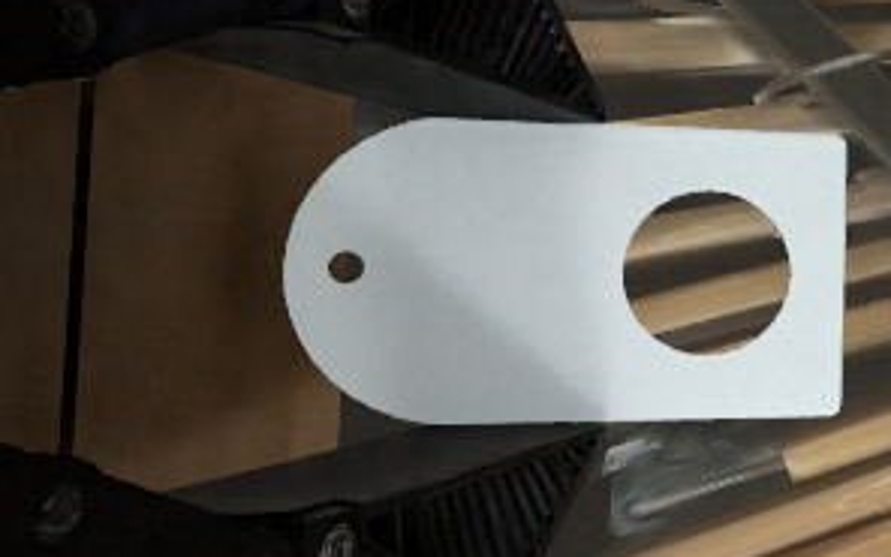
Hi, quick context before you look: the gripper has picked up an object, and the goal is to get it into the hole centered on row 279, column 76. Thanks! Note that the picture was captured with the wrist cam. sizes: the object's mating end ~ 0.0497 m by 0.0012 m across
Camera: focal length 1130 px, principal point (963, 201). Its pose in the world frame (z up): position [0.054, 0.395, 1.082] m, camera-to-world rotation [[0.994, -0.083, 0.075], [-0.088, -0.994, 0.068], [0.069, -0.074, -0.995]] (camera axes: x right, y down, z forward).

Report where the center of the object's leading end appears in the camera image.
(284, 266)
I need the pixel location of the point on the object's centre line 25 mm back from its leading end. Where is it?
(458, 268)
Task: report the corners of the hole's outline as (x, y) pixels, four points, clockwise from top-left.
(81, 78), (95, 81), (71, 481), (56, 485)
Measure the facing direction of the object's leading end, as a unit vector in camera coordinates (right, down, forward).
[-0.96, -0.03, -0.29]
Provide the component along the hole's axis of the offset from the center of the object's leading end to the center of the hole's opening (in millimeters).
8.7
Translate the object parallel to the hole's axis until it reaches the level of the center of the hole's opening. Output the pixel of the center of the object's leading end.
(226, 265)
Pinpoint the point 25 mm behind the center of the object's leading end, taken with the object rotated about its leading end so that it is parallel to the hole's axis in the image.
(449, 268)
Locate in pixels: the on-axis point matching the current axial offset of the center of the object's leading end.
(148, 279)
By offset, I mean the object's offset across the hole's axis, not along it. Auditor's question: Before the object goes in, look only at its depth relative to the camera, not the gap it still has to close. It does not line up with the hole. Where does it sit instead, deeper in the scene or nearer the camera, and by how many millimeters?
Deeper in the scene, 32.6 mm
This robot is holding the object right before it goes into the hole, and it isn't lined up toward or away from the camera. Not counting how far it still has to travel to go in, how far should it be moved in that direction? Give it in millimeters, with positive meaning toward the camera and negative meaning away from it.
+32.6 mm
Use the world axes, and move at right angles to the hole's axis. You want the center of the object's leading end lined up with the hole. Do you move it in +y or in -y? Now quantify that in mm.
2.3 mm -y
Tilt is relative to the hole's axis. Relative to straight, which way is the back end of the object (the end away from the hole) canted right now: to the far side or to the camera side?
Far side
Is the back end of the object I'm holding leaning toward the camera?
No.
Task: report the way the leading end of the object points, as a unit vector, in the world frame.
[-0.97, 0.10, 0.23]
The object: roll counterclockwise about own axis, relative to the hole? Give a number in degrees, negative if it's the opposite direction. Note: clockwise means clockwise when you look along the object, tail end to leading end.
0
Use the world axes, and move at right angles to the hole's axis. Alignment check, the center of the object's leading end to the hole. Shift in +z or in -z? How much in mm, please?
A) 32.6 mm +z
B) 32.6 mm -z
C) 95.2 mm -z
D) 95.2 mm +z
A
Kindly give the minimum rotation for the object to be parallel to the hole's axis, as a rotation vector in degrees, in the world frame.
[-1, -13, 0]
